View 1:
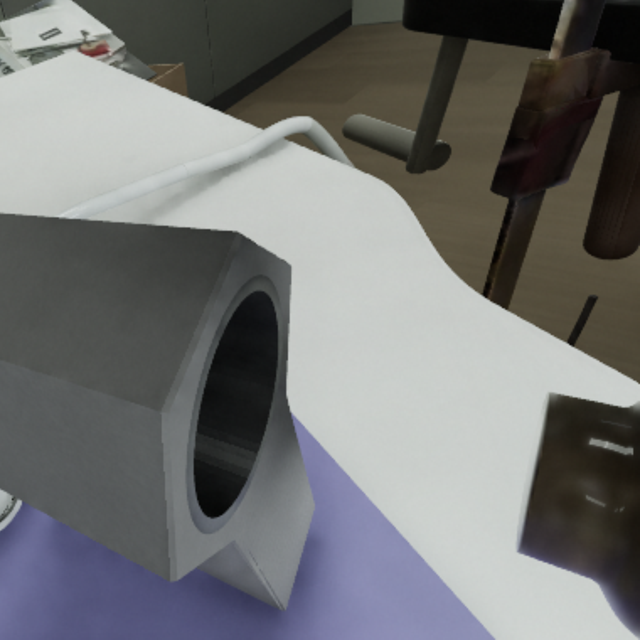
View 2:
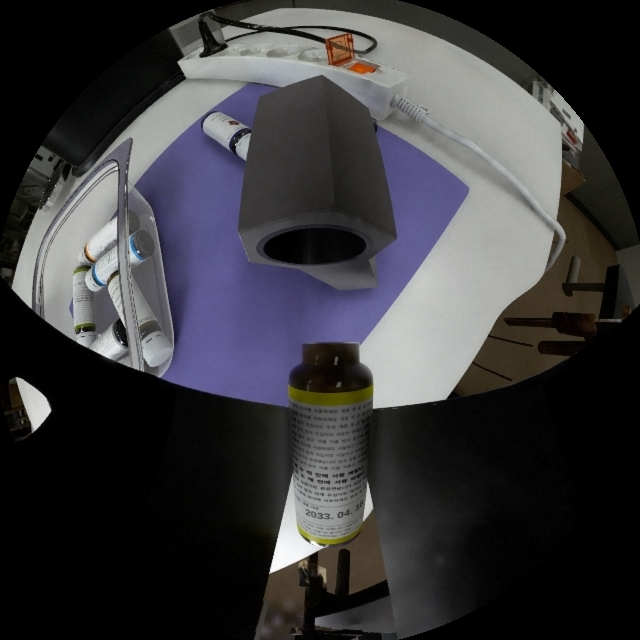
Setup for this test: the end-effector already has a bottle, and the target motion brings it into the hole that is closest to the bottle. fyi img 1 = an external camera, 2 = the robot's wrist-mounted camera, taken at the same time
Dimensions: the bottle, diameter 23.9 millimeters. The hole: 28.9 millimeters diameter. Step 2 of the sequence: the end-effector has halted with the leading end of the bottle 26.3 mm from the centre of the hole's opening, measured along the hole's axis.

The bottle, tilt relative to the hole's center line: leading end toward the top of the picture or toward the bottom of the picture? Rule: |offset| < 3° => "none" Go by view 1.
none
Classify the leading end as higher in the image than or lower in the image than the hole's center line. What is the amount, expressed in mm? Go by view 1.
higher, 1.4 mm
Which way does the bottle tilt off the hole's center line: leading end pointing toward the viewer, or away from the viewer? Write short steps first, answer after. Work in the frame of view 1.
If it were straight, the bottle would be seen about 95° from end-on
It's seen about 93° from end-on
Its rear end leans 95 - 93 = 2° toward the viewer, so its leading end points away from the viewer
Answer: away
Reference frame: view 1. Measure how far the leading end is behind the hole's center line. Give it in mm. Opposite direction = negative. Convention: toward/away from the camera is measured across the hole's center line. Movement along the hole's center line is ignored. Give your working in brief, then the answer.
View 1: leading end at (532, 470), hole at (241, 403)
View 2: leading end at (330, 343), hole at (314, 249)
Let g be the gap along the axis, d the offset away from view 1's camera, and s the offset downward in view 1
s ≈ -1.4 mm
In view 1 it looks 26.3 mm out along the axis: 0.96 g + 0.26 d = 26.3
In view 2 it looks 3.4 mm across the axis (right is positive): 0.68 d - 0.73 s = 3.4
Solving: g = 26.4 mm, d = 3.5 mm
Answer: 3.5
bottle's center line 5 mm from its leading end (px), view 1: (608, 492)
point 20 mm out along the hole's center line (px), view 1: (446, 461)
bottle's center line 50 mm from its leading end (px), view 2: (330, 490)
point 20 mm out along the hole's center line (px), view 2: (317, 320)
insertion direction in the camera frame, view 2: [-0.04, -1.00, 0.04]
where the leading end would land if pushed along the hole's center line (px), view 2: (326, 251)
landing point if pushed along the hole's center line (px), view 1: (251, 395)
